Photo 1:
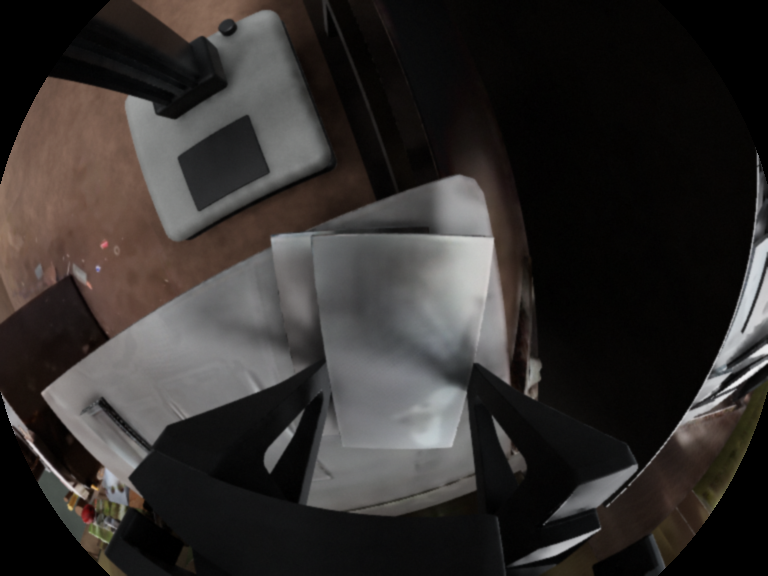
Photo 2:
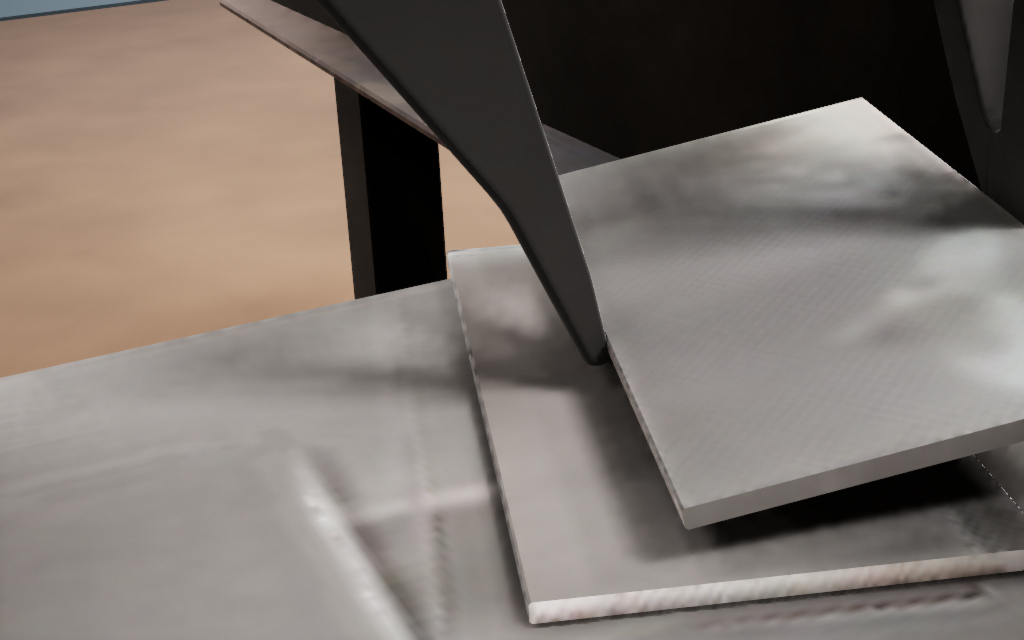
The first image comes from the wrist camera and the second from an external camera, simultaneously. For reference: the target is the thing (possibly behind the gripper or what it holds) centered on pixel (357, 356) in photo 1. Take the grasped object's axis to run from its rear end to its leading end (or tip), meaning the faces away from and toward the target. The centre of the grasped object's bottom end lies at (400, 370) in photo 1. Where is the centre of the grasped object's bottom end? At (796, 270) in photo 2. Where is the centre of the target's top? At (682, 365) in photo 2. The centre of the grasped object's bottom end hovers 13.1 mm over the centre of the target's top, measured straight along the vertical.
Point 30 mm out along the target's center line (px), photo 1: (362, 404)
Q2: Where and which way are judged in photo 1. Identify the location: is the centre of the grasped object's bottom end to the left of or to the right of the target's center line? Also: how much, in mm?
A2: 17.0 mm right
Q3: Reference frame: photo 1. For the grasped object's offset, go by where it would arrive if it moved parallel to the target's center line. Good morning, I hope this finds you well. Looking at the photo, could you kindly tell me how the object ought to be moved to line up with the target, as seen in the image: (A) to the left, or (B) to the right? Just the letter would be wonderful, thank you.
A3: A
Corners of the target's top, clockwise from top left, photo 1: (268, 234), (430, 226), (415, 426), (311, 436)
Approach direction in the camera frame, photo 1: [-0.15, -0.38, 0.91]
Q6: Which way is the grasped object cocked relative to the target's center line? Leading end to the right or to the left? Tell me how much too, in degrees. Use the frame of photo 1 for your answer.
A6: 10.3 degrees right
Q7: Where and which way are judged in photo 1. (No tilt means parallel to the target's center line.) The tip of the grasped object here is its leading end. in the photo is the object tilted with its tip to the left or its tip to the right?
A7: right
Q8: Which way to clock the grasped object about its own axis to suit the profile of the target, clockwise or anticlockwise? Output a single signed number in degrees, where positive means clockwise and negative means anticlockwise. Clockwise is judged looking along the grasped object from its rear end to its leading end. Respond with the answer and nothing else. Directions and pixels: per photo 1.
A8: 0.2
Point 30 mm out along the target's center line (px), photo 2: (682, 169)
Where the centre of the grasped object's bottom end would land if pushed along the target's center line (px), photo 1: (394, 352)
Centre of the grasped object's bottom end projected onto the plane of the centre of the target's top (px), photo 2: (794, 352)
